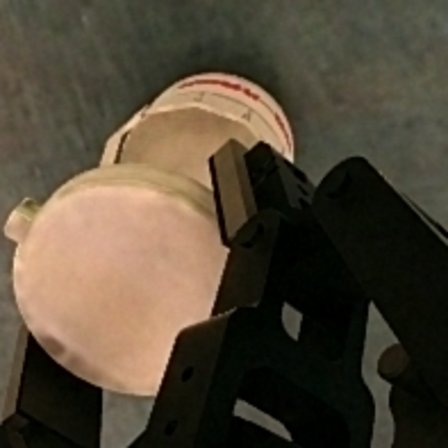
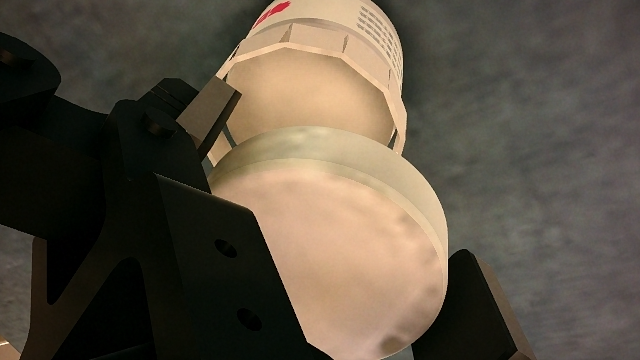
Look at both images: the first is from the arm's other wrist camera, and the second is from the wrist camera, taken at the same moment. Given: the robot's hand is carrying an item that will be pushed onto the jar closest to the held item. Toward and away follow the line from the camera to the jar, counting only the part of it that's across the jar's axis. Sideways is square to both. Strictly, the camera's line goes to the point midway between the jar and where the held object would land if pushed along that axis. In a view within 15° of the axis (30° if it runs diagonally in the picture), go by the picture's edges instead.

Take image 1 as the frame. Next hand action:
Shift the item 2.4 mm right and 10.0 mm closer to the camera. Then push it straight on.
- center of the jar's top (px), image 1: x=190, y=197
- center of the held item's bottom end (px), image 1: x=141, y=270
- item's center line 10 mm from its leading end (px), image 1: x=132, y=289
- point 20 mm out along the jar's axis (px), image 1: x=175, y=228
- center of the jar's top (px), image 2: x=300, y=141
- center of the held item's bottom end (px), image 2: x=320, y=233
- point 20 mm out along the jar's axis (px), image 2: x=284, y=190
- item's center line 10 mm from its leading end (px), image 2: x=312, y=265
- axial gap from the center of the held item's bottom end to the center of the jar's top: 27.5 mm
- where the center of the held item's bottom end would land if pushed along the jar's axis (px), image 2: x=336, y=160
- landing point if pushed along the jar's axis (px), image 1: x=166, y=224
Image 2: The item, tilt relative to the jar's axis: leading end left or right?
right
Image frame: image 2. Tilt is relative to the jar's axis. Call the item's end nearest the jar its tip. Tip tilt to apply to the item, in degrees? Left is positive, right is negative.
+2°
